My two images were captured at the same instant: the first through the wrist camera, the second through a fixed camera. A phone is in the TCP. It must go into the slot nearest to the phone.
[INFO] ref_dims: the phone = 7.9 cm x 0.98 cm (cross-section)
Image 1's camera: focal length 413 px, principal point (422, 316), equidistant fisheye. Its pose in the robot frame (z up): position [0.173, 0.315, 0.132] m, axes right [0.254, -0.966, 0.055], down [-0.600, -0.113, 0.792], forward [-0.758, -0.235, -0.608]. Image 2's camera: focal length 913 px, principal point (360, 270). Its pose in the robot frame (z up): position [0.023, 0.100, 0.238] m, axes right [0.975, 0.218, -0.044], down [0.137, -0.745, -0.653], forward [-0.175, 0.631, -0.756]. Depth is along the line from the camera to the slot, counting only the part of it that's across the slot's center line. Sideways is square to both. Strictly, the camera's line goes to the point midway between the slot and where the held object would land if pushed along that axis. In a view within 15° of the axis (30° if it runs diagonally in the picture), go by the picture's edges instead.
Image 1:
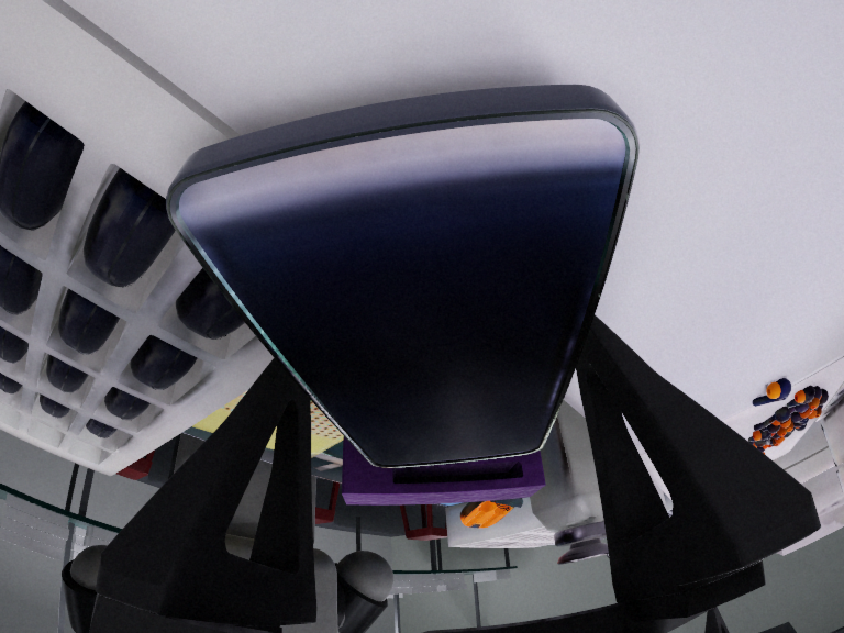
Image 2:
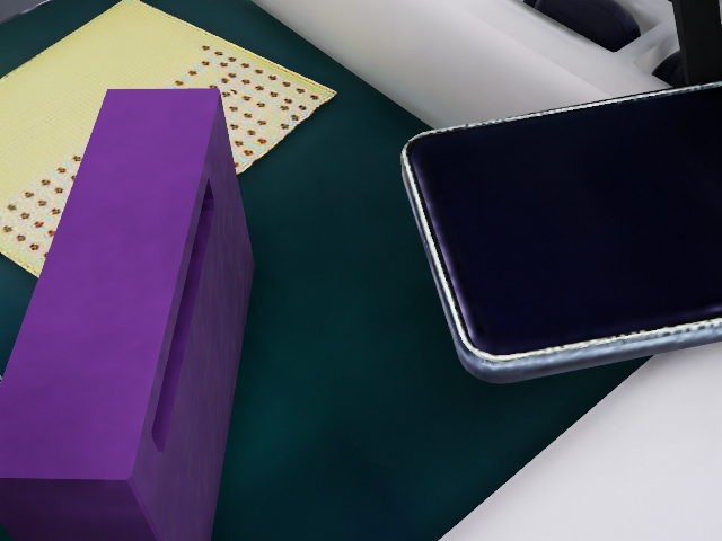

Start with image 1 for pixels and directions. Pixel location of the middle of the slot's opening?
(459, 473)

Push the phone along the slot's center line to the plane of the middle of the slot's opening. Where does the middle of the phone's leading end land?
(441, 484)

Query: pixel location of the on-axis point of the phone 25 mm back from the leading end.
(453, 437)

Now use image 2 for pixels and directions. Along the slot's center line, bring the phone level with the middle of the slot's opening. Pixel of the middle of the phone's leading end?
(189, 251)

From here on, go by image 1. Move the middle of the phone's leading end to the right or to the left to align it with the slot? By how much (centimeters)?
right, 0.59 cm

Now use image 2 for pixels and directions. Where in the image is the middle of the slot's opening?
(187, 304)

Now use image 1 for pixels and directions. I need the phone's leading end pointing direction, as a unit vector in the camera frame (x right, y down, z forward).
[0.14, 0.57, 0.81]

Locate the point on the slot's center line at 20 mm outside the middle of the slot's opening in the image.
(465, 463)

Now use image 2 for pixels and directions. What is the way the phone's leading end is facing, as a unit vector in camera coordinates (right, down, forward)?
[-0.98, 0.18, -0.06]

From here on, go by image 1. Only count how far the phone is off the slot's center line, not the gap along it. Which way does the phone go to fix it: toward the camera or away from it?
Away from the camera, 11.8 mm.

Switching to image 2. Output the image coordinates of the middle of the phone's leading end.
(427, 252)

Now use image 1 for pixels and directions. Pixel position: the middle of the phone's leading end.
(457, 453)

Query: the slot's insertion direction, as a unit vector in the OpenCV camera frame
[-0.08, 0.61, 0.79]

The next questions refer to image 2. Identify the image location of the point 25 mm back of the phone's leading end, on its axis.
(527, 233)

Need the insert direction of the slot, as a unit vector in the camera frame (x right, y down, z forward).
[-1.00, 0.00, 0.06]

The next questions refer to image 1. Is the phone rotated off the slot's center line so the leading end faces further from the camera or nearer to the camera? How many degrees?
further, 8 degrees

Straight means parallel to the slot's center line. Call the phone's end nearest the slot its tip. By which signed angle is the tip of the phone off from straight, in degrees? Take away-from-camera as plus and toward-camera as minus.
+8°

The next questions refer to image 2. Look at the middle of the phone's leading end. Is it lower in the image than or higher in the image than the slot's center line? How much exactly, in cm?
higher, 1.30 cm

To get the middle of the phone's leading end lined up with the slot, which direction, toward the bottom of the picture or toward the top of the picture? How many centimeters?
down, 1.30 cm

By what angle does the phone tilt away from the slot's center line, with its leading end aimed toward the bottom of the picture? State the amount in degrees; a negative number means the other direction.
11

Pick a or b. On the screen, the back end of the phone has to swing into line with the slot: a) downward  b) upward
a
